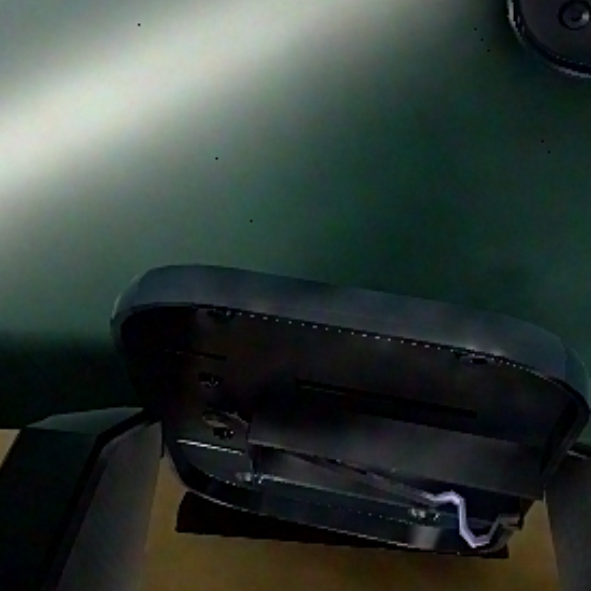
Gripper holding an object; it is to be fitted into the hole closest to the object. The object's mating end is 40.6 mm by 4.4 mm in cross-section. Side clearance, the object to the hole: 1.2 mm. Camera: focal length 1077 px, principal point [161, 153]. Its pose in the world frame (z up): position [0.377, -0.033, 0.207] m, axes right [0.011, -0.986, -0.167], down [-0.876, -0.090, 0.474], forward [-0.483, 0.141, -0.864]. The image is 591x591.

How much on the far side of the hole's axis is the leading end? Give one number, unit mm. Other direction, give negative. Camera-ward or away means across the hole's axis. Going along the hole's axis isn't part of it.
0

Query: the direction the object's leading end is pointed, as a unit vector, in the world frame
[-0.86, -0.05, -0.50]

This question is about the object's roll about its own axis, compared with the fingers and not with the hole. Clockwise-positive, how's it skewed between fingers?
+8°

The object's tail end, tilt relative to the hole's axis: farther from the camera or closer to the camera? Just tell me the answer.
Closer

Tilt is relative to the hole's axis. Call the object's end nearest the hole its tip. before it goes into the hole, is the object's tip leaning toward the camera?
no

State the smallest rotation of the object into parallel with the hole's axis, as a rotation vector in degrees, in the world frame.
[-1, 14, 1]

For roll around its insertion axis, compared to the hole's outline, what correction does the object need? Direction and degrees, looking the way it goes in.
Counterclockwise 7°

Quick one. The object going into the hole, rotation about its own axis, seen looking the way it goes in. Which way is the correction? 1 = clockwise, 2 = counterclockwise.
2

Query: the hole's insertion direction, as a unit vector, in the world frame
[-0.96, -0.08, -0.27]

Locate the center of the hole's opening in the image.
[338, 521]

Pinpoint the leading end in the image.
[334, 515]

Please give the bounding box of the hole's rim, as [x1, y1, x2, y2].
[175, 487, 507, 557]

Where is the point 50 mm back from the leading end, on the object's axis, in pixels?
[339, 387]

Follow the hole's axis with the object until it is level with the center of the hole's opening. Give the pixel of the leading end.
[334, 519]
